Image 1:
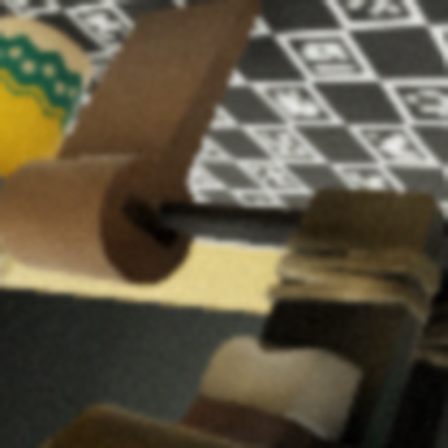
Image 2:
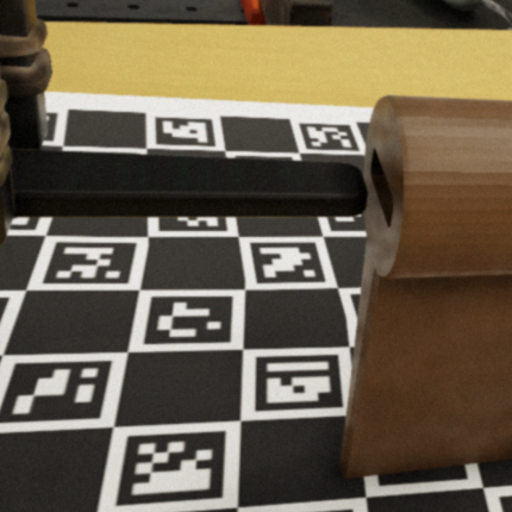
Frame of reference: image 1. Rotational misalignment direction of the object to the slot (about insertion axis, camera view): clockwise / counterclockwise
counterclockwise
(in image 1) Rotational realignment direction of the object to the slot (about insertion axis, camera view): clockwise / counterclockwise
clockwise
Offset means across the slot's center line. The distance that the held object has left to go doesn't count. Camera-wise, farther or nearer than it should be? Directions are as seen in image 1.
Farther
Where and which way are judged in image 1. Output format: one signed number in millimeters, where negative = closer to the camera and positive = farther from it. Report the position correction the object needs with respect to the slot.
-4.9
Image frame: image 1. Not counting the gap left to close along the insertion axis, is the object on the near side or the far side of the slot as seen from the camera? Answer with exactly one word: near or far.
far
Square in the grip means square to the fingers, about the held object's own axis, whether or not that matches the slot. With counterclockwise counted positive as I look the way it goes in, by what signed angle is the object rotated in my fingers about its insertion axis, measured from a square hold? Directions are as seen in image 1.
5.5°
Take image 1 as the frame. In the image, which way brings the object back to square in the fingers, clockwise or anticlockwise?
clockwise
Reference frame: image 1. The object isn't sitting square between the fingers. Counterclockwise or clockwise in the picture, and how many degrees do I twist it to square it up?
Clockwise, 5.5°
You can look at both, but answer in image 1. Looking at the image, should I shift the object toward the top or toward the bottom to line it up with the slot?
Shift it toward the bottom of the image.
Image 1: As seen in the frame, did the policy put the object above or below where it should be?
Above
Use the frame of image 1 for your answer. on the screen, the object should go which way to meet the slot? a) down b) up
a
